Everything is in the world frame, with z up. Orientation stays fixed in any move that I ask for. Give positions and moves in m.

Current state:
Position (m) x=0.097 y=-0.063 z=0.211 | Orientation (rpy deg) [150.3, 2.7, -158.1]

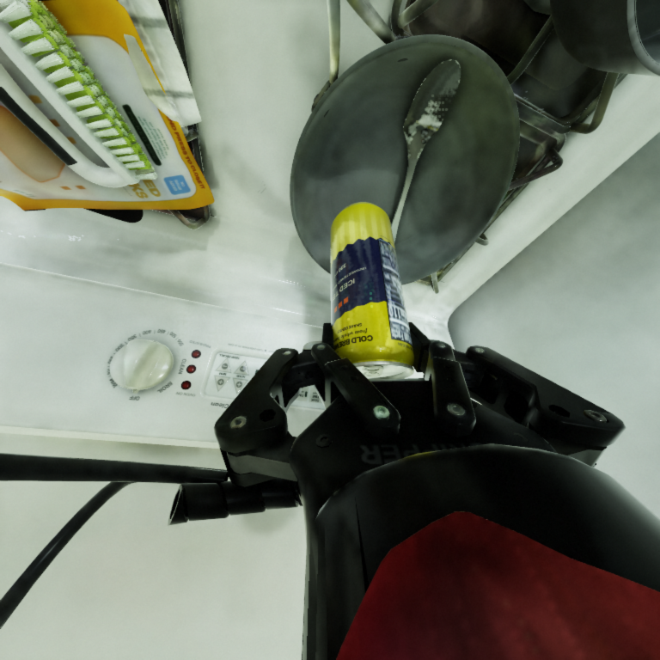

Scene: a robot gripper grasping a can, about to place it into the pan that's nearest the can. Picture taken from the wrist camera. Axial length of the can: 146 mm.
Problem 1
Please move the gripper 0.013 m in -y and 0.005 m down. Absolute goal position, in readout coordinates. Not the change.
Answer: x=0.097 y=-0.076 z=0.206
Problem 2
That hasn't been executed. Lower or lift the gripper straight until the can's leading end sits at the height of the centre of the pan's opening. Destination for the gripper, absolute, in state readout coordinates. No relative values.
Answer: x=0.097 y=-0.063 z=0.189
